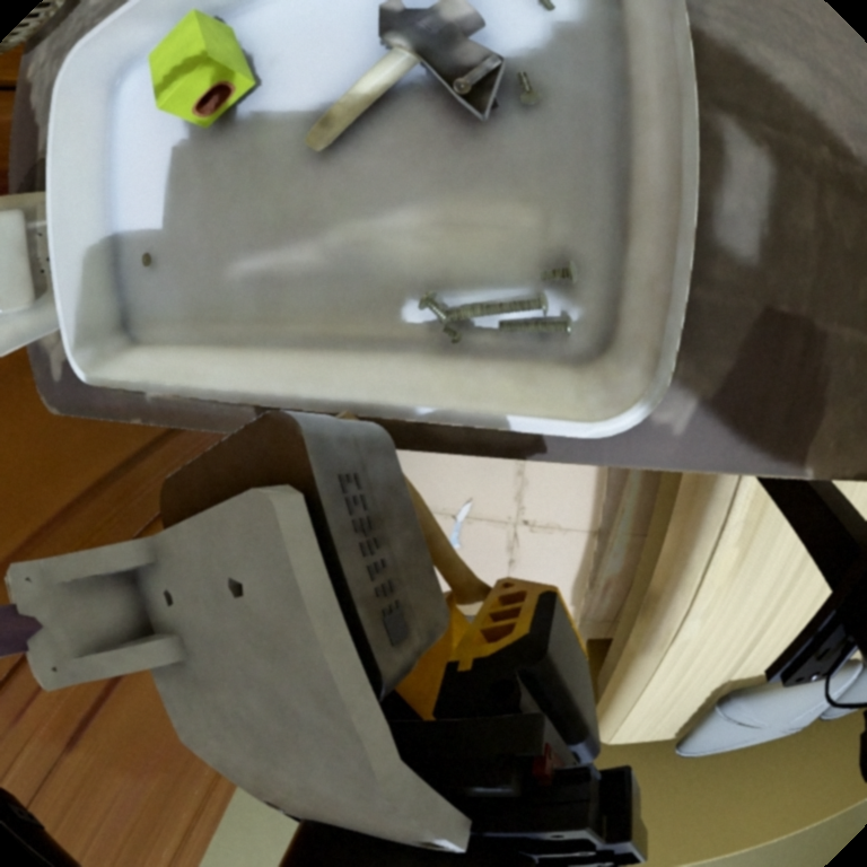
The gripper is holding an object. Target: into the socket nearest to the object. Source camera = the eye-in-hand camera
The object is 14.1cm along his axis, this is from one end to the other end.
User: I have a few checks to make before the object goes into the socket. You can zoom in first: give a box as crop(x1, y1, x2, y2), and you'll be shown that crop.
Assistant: crop(40, 10, 520, 490)
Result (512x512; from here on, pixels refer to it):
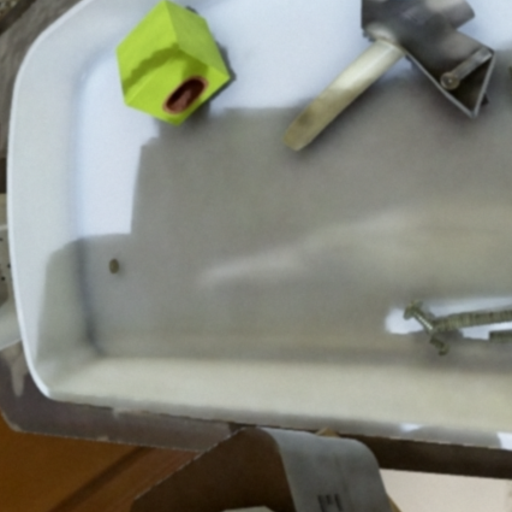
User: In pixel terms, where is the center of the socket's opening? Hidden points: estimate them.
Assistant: (185, 95)
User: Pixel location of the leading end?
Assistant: (319, 432)
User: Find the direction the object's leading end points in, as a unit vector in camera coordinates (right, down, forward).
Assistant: [-0.49, -0.78, -0.39]
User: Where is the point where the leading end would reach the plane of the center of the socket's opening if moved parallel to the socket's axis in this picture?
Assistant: (187, 102)
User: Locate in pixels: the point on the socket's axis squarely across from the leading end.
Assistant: (319, 432)
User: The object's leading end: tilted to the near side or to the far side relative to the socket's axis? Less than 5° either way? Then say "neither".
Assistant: near side
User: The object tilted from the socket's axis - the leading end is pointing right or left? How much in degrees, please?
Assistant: left, 10°
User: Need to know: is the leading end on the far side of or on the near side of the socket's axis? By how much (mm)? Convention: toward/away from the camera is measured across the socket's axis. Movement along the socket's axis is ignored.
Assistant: far side, 3.6 mm
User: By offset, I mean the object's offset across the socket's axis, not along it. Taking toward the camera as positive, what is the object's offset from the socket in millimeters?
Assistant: -3.6 mm
